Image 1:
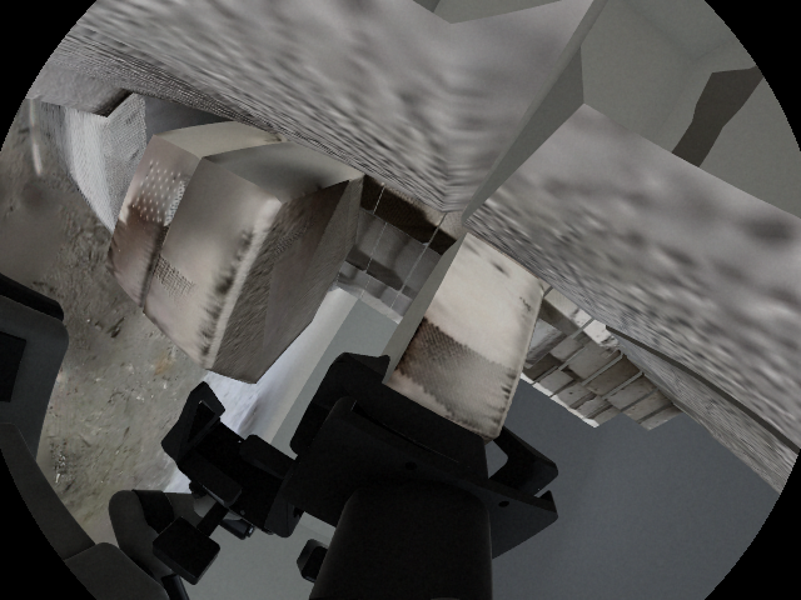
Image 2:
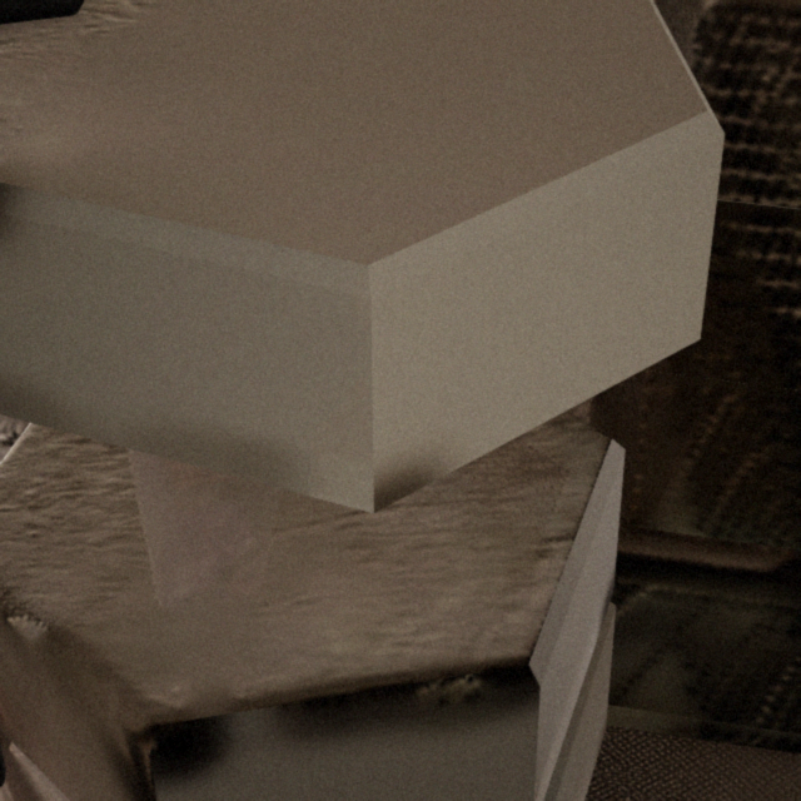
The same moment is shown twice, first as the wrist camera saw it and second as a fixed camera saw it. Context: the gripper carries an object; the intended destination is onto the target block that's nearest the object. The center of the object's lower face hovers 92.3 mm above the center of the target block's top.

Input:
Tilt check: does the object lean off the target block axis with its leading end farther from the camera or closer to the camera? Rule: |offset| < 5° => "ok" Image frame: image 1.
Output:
ok
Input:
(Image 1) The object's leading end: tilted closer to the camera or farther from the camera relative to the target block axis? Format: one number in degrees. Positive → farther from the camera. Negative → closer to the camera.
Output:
-1
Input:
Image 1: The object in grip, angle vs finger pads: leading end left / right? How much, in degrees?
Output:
left, 90°
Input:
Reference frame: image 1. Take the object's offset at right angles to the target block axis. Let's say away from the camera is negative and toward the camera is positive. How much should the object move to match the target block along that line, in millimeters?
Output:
+14.6 mm
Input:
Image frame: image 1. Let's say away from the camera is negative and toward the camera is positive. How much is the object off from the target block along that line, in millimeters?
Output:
-14.6 mm
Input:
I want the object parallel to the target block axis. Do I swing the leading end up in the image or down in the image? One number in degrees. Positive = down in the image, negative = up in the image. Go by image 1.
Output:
1
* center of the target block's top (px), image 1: (301, 285)
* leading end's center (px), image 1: (394, 340)
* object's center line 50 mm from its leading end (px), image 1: (442, 368)
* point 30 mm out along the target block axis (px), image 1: (330, 303)
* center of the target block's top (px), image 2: (288, 485)
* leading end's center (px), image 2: (319, 258)
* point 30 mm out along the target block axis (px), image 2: (284, 412)
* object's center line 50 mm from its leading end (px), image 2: (314, 109)
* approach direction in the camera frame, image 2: [0.01, 0.79, 0.61]
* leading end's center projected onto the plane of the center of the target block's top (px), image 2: (328, 497)
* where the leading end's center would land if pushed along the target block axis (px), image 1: (306, 287)
